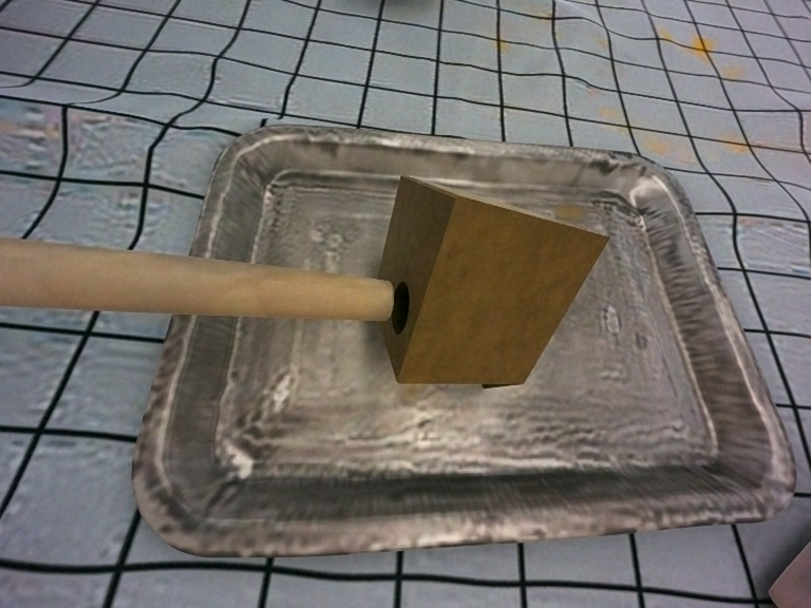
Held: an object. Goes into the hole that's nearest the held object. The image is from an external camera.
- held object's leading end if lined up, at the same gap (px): [390, 306]
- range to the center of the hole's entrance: 8.0 cm
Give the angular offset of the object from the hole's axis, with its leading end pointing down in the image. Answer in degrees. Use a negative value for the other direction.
-1
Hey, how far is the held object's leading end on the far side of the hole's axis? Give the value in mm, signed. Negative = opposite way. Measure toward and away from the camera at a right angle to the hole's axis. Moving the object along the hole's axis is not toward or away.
0.5
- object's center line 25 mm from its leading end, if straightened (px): [298, 291]
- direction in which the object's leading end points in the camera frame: [0.96, 0.08, 0.27]
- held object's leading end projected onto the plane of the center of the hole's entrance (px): [399, 302]
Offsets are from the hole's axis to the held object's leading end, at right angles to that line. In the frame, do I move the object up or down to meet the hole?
down
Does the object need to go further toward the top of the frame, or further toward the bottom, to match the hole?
Further toward the bottom
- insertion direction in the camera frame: [0.93, 0.10, 0.34]
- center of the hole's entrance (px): [399, 307]
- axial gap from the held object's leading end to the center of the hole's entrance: 2.9 mm
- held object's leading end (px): [390, 301]
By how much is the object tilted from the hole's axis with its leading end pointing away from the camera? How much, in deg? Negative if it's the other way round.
-4
